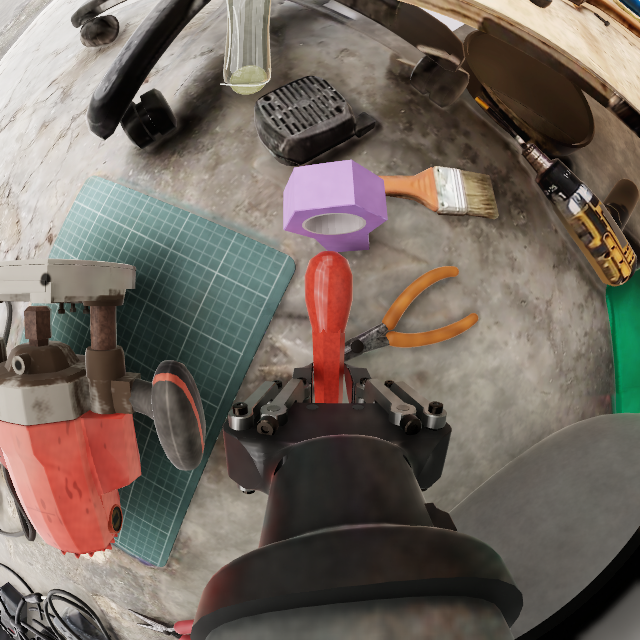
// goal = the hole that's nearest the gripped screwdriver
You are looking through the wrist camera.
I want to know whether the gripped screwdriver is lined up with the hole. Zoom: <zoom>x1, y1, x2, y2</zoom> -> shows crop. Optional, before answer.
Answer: <zoom>230, 200, 480, 450</zoom>
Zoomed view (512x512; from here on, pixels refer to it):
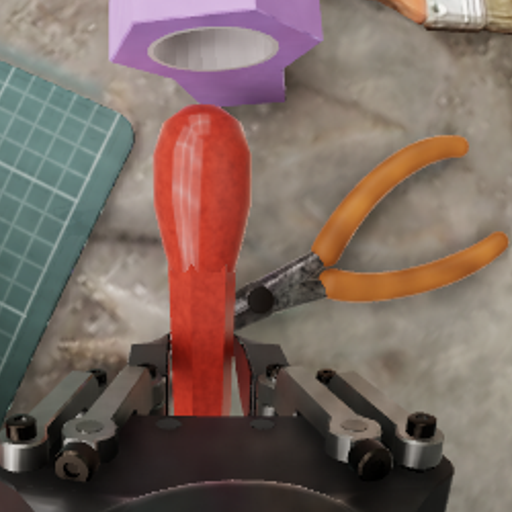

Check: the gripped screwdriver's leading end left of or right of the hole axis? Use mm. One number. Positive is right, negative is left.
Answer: -5

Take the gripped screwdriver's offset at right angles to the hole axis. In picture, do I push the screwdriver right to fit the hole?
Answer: Yes

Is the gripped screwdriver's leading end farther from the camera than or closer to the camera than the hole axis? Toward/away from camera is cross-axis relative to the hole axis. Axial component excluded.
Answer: farther

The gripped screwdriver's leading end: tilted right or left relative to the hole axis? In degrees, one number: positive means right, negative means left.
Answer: 2

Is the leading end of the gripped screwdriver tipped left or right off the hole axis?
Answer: right

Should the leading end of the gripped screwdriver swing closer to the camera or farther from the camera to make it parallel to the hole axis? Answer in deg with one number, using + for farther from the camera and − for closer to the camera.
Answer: 1

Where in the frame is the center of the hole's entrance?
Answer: (213,50)

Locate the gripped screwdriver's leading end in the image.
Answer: (201,109)

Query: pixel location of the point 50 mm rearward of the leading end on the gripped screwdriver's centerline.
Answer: (202,249)

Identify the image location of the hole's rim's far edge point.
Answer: (213,69)

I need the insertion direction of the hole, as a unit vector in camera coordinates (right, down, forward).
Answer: [-0.03, -1.00, 0.05]

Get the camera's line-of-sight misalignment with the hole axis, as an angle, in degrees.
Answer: 70°

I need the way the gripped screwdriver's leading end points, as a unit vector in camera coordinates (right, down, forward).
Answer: [0.00, -1.00, 0.04]

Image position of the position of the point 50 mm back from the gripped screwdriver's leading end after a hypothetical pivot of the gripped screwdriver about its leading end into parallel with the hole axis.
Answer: (206,249)

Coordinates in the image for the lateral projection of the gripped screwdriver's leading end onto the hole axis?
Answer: (215,90)
